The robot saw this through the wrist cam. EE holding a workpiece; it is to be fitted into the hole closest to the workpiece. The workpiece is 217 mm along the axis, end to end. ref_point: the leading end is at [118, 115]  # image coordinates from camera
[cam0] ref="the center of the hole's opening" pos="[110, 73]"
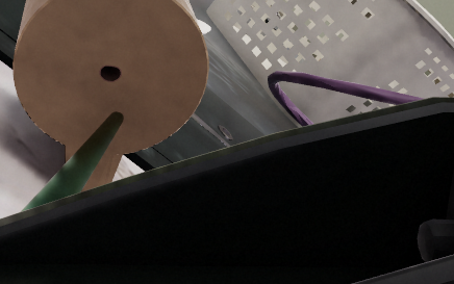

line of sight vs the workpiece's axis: 23°
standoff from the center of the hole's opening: 0.0153 m
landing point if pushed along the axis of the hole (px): [115, 83]

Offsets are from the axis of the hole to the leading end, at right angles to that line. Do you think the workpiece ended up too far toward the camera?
No

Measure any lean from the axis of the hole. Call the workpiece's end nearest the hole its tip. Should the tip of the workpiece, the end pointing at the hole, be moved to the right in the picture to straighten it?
No

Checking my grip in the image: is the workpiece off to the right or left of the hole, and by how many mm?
Right, 1.0 mm

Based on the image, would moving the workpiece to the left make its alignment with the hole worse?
No

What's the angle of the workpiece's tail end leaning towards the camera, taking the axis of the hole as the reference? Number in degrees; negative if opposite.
11

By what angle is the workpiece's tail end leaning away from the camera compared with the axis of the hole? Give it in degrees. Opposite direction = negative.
-11
